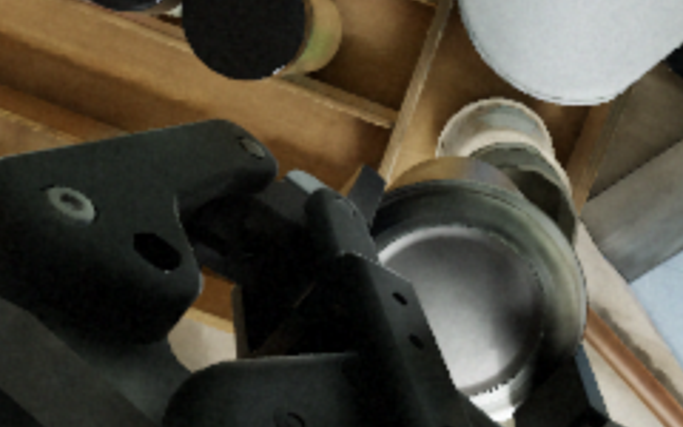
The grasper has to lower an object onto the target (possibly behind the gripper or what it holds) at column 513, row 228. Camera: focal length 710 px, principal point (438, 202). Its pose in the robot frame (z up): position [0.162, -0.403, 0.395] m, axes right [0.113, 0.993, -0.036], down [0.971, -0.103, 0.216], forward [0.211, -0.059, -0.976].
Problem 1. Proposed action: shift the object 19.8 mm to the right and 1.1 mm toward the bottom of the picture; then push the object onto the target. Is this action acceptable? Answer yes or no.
No. Swing the object's rear end 4.9° toward the top of the picture, pivoting on its leading end. Then make that move, and push it straight on.
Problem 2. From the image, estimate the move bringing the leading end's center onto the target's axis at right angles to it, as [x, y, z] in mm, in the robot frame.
[3.3, 19.5, 0.0]
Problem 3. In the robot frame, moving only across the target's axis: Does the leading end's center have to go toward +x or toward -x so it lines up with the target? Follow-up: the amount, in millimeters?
+x, 3.3 mm
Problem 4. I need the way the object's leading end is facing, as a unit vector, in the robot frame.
[-0.09, 0.01, -1.00]
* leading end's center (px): (451, 229)
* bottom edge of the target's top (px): (511, 291)
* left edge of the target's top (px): (447, 227)
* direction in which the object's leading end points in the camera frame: [0.03, -0.30, 0.95]
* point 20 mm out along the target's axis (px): (517, 245)
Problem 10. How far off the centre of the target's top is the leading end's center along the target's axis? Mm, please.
Can't tell exactly from this far: about 0 to 14 mm. A closer look would help.
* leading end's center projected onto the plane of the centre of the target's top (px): (451, 224)
